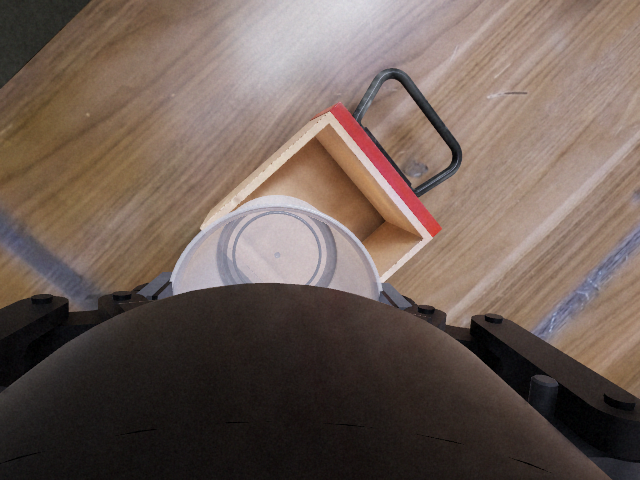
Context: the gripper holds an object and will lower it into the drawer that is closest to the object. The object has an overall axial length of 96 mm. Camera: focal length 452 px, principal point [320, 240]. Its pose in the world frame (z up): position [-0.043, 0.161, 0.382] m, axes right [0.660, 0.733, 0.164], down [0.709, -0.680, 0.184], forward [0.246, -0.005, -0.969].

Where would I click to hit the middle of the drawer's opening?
[321, 233]

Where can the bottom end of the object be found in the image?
[277, 254]

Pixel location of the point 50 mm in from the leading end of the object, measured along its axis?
[277, 277]

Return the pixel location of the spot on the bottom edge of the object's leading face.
[278, 306]

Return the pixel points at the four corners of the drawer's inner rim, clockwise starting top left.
[210, 228], [329, 122], [424, 238], [315, 336]

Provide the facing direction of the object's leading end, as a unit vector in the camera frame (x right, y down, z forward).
[-0.09, -0.17, 0.98]

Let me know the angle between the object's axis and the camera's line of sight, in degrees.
12°

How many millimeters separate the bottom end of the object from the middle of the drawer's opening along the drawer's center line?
Unclear from nearly end-on: roughly 35 to 66 mm. A look from the side would help.

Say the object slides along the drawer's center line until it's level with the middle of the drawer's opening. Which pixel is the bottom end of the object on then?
[272, 239]

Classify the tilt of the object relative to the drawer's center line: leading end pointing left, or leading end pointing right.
Right

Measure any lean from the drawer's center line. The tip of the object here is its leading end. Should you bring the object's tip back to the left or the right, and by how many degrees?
The left, 4°

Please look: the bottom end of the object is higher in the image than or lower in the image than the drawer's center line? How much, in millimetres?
Lower, 2.6 mm

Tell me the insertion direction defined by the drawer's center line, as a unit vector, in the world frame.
[0.00, 0.00, -1.00]

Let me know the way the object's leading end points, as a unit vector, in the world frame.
[0.06, 0.05, -1.00]

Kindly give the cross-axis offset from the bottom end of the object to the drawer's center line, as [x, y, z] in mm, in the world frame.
[20.3, 26.4, 0.0]

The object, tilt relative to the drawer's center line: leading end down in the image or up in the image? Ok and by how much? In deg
Down, 1°

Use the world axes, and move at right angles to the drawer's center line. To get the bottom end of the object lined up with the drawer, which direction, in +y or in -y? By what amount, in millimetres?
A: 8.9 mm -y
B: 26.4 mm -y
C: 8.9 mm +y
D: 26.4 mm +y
D
